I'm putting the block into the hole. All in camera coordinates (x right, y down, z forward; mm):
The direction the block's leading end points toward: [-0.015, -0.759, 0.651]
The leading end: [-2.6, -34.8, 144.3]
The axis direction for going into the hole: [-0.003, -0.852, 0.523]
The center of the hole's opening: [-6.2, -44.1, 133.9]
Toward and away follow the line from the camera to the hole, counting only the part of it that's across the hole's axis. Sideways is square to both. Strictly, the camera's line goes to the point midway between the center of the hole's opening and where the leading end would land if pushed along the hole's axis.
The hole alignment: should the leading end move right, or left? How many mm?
Left, 4 mm
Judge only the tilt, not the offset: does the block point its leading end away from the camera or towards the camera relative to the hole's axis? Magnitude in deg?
Away, 9 deg
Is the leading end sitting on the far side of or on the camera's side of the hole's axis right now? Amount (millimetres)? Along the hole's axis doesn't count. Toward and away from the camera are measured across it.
Far side, 14 mm
